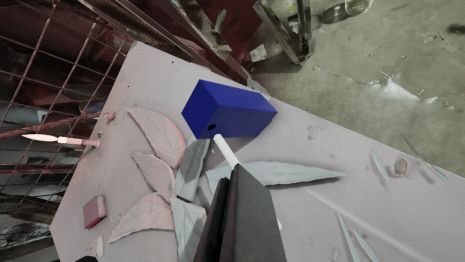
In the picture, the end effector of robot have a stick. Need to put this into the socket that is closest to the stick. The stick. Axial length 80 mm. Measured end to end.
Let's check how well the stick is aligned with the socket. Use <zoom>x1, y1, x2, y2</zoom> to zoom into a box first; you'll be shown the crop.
<zoom>160, 80, 260, 180</zoom>
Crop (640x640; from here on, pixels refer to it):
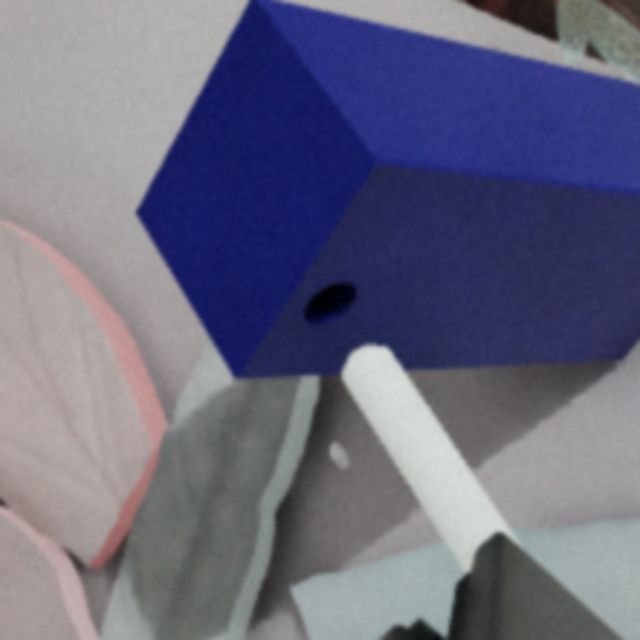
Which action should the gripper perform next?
Shift the stick 2 mm away from the camera. Then push it straight in.
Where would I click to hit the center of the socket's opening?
[330, 303]
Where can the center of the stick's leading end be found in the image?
[360, 356]
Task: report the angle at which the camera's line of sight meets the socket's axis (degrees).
58°
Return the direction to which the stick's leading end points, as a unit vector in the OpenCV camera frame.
[-0.51, -0.72, 0.47]
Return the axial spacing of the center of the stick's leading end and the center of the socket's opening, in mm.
10 mm
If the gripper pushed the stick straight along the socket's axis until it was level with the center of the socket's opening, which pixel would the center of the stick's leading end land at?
[322, 298]
